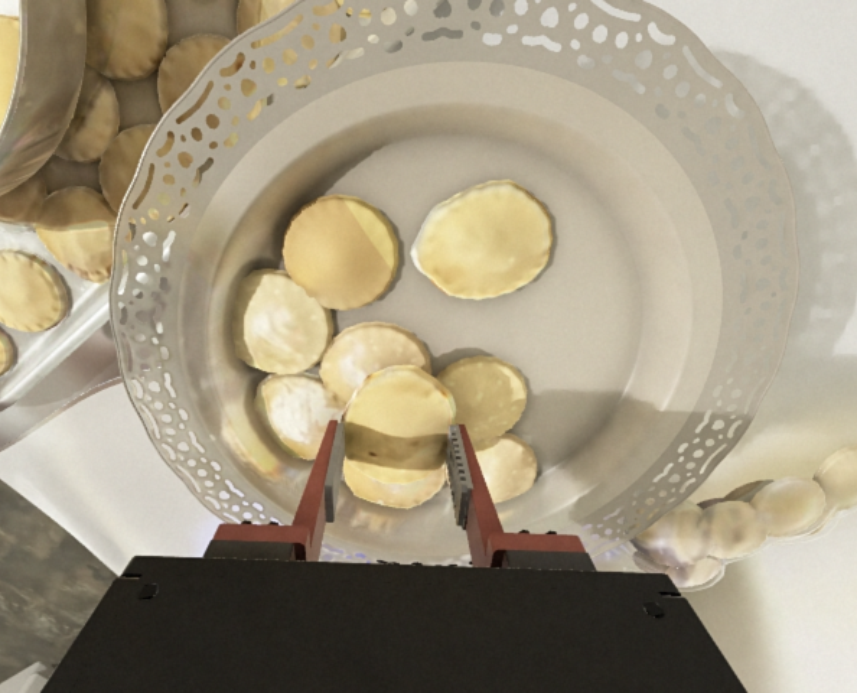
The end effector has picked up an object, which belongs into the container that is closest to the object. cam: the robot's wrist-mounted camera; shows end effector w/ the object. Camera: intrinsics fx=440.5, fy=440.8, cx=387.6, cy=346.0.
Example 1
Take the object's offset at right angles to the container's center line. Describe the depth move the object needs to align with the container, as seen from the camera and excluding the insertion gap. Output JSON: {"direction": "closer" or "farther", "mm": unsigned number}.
{"direction": "closer", "mm": 22.6}
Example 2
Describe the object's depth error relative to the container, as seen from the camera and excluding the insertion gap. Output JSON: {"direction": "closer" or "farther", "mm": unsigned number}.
{"direction": "farther", "mm": 22.6}
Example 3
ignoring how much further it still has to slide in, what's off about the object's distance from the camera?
it's too far
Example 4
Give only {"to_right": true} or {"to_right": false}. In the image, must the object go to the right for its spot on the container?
{"to_right": true}
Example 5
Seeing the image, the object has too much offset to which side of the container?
The left
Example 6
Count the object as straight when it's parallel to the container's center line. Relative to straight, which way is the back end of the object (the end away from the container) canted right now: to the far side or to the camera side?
Camera side
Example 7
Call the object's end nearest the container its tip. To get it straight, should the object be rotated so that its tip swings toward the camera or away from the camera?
Toward the camera
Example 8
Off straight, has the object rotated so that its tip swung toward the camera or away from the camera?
Away from the camera
